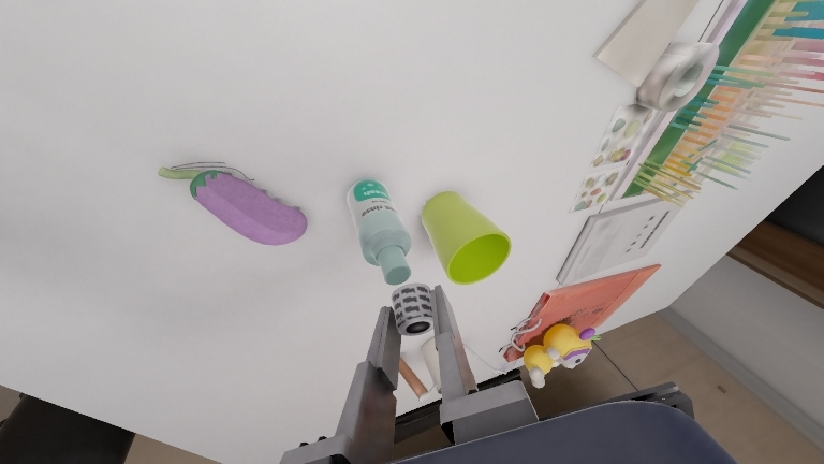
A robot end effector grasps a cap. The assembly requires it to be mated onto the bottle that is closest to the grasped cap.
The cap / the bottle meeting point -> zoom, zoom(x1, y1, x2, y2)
zoom(340, 250, 450, 360)
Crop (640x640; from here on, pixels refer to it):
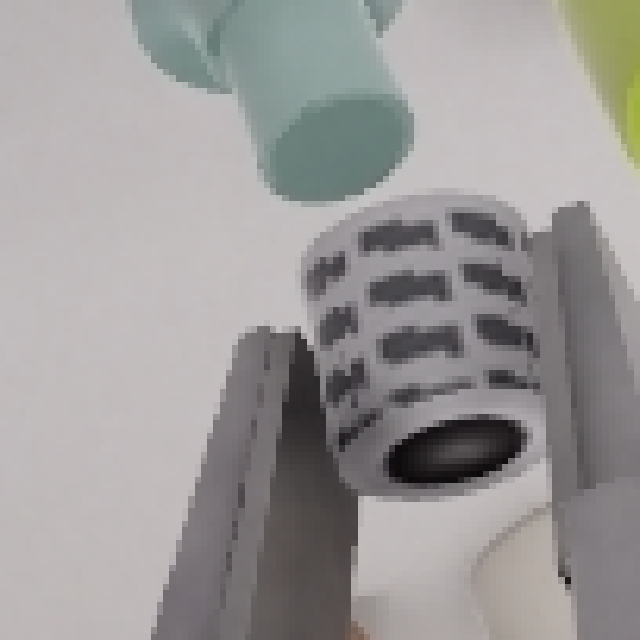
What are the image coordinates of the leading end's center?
(414, 259)
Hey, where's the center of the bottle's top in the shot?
(338, 149)
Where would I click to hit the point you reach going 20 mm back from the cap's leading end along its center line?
(450, 422)
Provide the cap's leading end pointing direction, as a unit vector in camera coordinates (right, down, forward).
[-0.19, -0.70, 0.69]
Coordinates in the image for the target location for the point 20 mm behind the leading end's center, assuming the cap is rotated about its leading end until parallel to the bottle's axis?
(474, 408)
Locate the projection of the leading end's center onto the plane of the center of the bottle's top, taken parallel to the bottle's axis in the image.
(369, 147)
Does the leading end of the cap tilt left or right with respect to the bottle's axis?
Right
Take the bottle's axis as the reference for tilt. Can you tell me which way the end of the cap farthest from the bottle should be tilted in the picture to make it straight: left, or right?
Right
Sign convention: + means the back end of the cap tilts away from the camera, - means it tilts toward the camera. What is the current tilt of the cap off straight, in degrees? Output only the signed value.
+3.4
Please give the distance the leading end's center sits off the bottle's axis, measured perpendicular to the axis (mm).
4 mm
